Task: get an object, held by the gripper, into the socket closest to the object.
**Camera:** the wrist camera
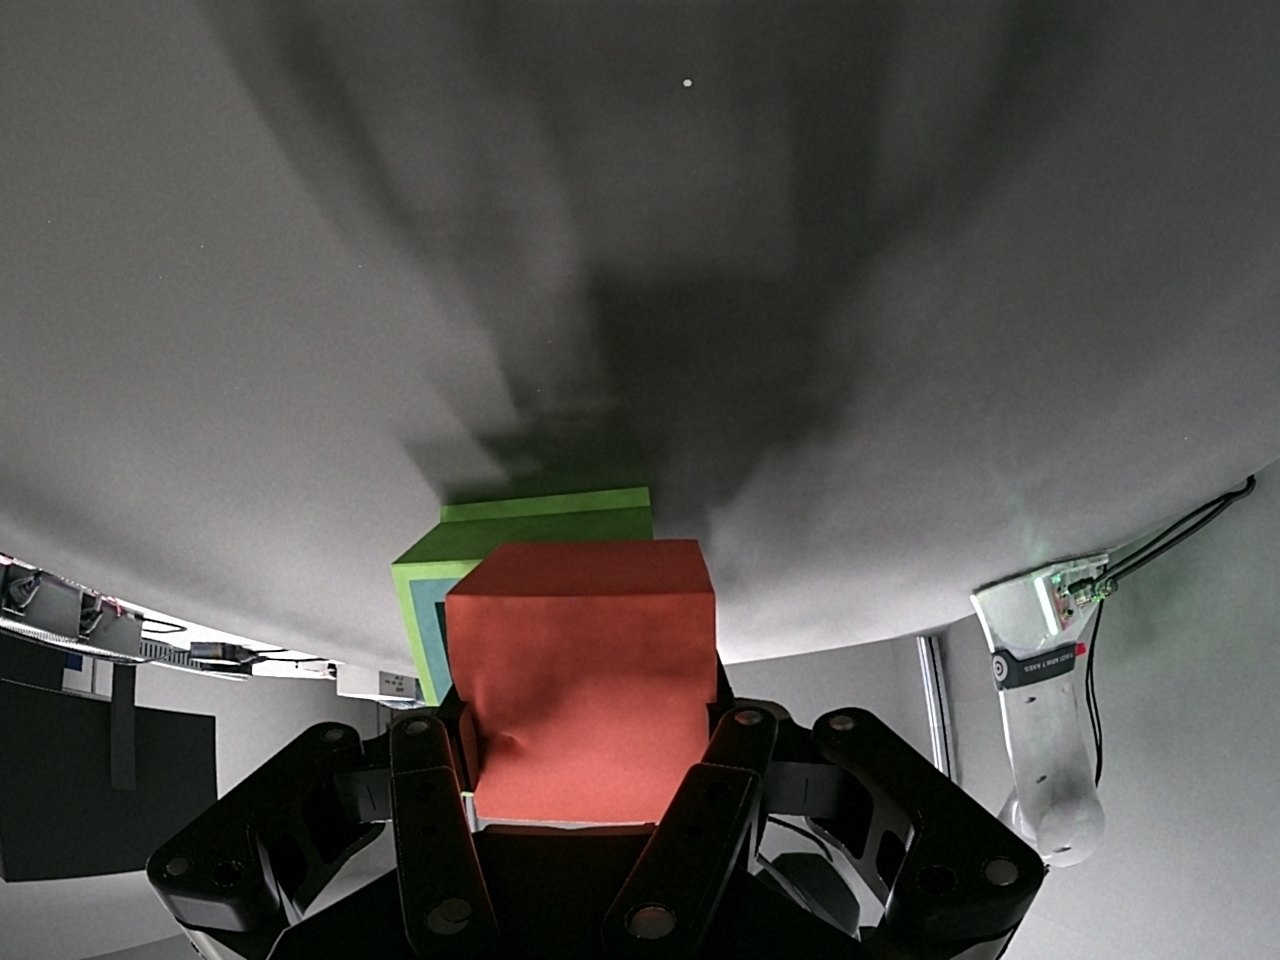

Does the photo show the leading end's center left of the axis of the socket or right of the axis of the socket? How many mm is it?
18.1 mm right
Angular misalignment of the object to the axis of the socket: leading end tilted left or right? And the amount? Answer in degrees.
1° right
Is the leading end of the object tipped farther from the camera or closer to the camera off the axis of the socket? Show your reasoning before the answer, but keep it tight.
If it were straight, the object would be seen about 28° from end-on
It's seen about 23° from end-on
Its back end leans 28 - 23 = 5° closer to the camera, so its leading end points farther from the camera
Final answer: Farther
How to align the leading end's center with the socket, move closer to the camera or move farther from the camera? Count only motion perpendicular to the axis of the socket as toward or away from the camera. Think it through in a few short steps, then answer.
Leading end at [604, 639], socket at [538, 684]
Gap along the axis ≈ 5.5 mm
Pushed straight in, it lands at [604, 631]
Its miss has a component of 65.6 px closer to the camera
Scale that way ≈ 2.52 px/mm
Offset = 65.6 / 2.52 = 26.0 mm
Final answer: Farther
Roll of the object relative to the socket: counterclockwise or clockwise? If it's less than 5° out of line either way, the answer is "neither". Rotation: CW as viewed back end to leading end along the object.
neither
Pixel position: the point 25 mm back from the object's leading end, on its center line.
[599, 674]
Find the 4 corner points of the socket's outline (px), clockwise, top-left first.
[432, 602], [620, 591], [638, 753], [473, 756]
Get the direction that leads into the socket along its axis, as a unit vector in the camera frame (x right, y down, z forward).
[-0.01, -0.20, 0.98]
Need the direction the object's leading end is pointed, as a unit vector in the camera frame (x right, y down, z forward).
[-0.01, -0.12, 0.99]
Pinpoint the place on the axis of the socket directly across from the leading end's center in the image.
[536, 692]
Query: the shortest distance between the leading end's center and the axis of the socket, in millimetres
31.7
